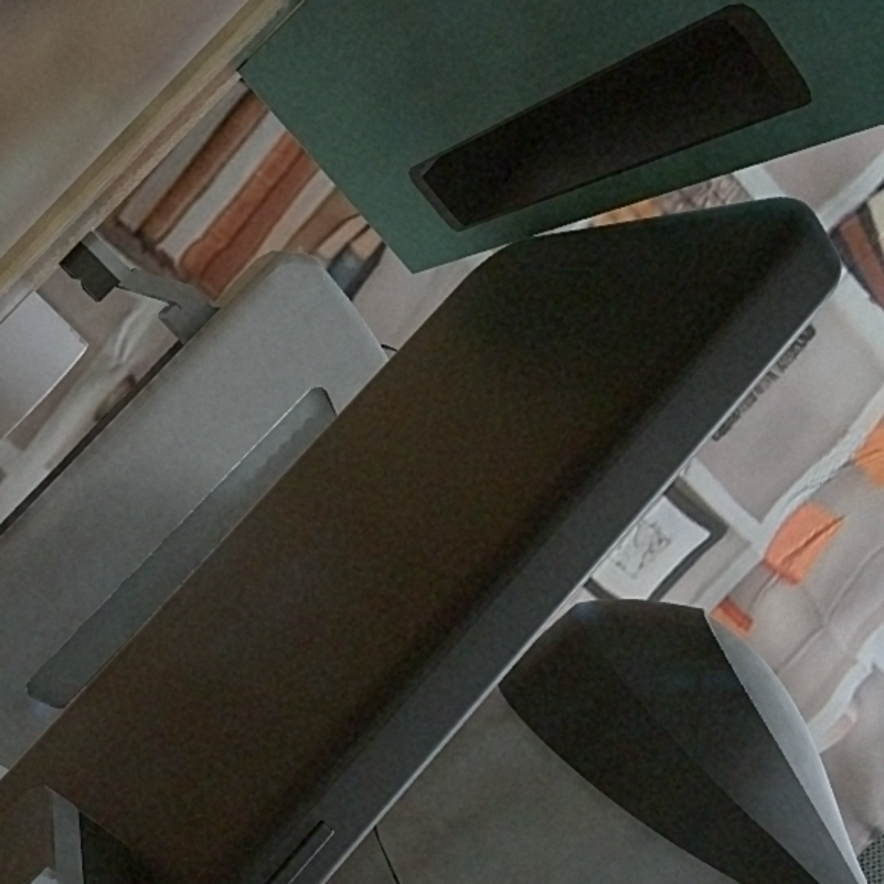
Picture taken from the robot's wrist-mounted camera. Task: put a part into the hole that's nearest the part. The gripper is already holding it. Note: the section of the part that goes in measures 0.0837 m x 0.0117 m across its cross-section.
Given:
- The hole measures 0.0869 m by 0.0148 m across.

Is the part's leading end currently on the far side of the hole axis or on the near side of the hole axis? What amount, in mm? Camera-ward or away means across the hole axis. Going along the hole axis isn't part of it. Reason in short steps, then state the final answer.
Leading end at (654, 241), hole at (564, 144)
Gap along the axis ≈ 1.7 mm
Pushed straight in, it lands at (660, 234)
Its miss has a component of 4.5 px to the far side
Scale that way ≈ 3.63 px/mm
Offset = 4.5 / 3.63 = 1.2 mm
Answer: far side, 1.2 mm

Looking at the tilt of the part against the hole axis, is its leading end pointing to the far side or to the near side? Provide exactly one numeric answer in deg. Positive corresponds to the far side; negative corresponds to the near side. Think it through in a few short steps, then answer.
If it were straight, the part would be seen about 58° from end-on
It's seen about 60° from end-on
Its back end leans 60 - 58 = 2° to the far side, so its leading end points to the near side
Answer: -2

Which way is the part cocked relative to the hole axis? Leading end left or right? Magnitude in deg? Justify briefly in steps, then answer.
Leading end at (654, 241)
50 mm back along its center line: (455, 461)
If it were straight, that would be at (464, 465)
The difference has a component of 8.7 px left
At about 6.35 px/mm, that's 8.7 / 6.35 = 1.4 mm
Its back end leans asin(1.4 / 50) = 2° that way, so its leading end points right
Answer: right, 2°

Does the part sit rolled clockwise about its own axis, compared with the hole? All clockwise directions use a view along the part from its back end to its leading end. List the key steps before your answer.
Across its leading end, its midline runs from (635, 214) to (671, 267)
Matched to the hole, that would run from (634, 215) to (673, 267)
So it's rolled about 4° clockwise
Answer: yes

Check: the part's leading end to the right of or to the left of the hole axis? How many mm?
right, 21.4 mm

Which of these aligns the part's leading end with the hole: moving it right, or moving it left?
left
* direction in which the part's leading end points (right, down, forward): [0.67, -0.73, 0.13]
